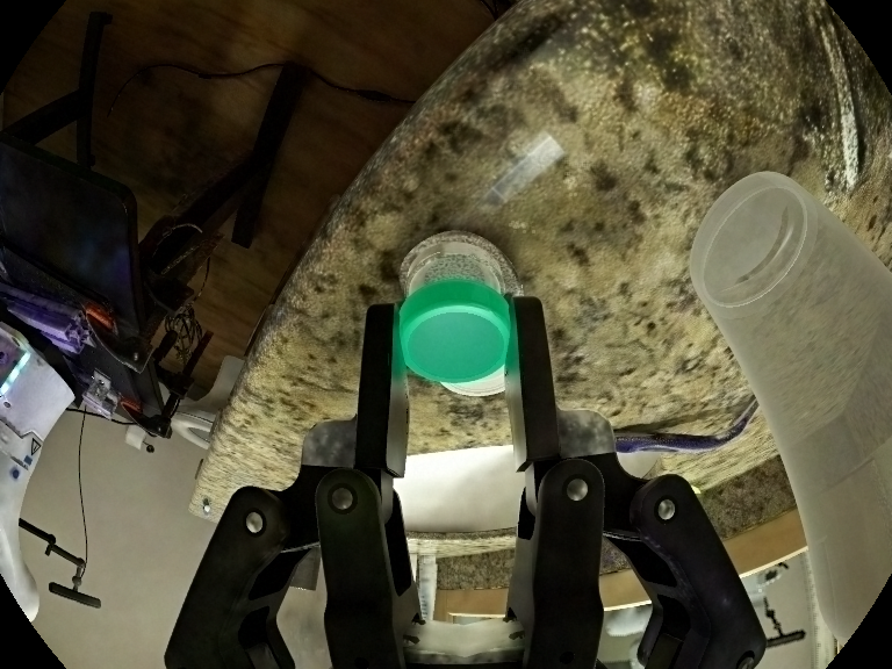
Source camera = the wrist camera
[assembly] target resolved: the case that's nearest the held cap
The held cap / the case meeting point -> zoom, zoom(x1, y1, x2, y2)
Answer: zoom(380, 200, 550, 370)
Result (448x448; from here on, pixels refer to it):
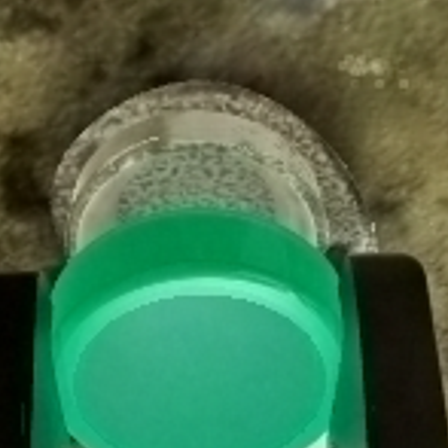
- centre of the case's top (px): (197, 249)
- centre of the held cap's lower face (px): (198, 329)
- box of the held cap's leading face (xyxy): [46, 206, 349, 428]
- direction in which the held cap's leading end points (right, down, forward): [0.00, -0.70, 0.71]
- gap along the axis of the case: 8 mm
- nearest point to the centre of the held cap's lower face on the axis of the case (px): (197, 301)
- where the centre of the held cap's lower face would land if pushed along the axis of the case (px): (197, 277)
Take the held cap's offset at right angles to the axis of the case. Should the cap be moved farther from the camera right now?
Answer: No
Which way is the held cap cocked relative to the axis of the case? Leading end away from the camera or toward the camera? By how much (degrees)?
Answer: 3° away
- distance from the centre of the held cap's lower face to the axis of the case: 4 mm
